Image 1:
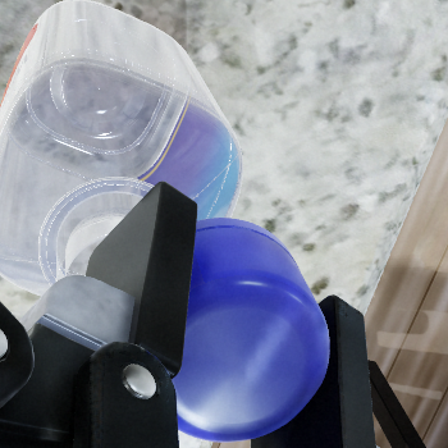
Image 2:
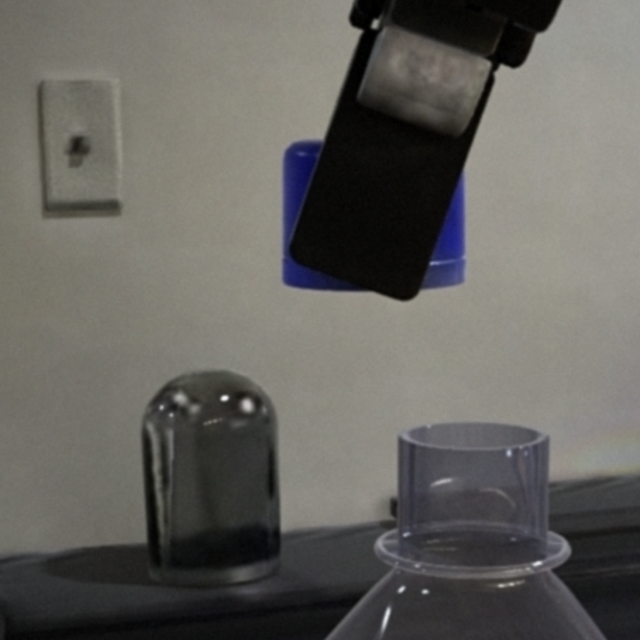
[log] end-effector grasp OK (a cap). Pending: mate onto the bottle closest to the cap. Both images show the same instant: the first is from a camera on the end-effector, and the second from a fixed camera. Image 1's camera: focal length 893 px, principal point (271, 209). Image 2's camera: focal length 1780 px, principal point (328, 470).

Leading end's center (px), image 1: (215, 298)
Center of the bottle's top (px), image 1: (120, 286)
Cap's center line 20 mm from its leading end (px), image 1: (235, 355)
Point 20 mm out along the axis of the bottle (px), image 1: (125, 334)
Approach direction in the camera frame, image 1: [-0.20, -0.35, 0.91]
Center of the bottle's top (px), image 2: (473, 435)
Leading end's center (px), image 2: (374, 282)
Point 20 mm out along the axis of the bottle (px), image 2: (474, 315)
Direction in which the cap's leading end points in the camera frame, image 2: [0.01, 0.98, 0.20]
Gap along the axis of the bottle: 25 mm
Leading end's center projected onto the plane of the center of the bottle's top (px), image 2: (374, 427)
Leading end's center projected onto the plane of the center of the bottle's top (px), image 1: (197, 243)
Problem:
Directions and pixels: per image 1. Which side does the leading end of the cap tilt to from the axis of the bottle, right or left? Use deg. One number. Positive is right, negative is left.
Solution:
-1
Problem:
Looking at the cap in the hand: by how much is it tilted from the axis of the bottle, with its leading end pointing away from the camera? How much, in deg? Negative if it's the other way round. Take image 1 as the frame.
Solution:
0
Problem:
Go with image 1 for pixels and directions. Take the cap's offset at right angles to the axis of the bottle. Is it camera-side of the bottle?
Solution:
Yes.
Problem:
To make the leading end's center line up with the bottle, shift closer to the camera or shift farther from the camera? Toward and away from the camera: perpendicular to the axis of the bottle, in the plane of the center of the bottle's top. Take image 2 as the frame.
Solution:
Closer
